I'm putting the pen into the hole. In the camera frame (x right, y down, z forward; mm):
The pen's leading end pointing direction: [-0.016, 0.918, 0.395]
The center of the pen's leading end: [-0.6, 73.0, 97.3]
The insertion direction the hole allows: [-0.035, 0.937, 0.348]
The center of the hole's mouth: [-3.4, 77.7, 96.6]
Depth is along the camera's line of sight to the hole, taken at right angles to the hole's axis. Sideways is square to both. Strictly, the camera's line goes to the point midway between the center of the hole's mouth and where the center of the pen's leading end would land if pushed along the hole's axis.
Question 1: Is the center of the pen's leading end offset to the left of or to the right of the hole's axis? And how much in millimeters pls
2.6 mm right
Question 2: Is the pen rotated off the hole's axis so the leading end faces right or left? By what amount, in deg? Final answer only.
1 degree right
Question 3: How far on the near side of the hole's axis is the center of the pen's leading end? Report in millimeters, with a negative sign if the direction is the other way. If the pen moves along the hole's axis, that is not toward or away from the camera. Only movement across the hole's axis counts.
-2.3
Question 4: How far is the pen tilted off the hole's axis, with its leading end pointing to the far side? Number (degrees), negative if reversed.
3
